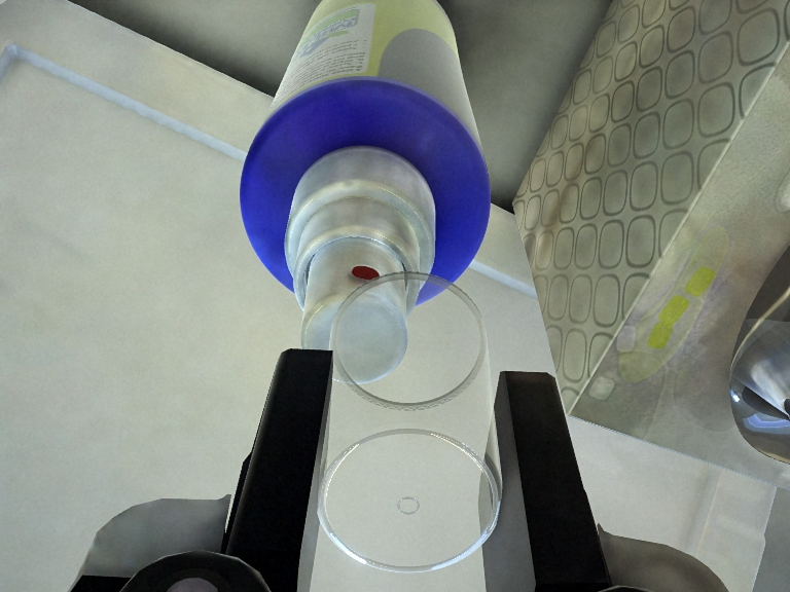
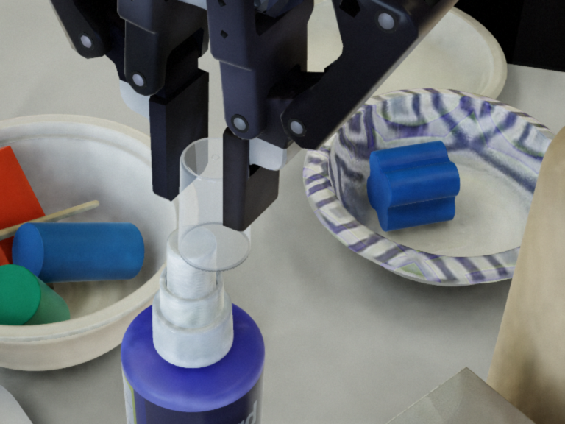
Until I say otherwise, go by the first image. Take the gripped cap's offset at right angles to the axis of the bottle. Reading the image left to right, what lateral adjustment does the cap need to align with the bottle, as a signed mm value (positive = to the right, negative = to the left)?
-8.0 mm
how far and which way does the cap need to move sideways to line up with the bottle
8.0 mm left
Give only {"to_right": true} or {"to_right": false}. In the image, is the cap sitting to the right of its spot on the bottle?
{"to_right": true}
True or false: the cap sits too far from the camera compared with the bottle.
False
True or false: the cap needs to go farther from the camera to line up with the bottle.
True
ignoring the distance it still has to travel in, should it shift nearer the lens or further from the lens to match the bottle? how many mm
further from the lens, 0.9 mm
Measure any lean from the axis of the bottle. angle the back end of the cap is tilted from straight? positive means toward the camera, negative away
+2°
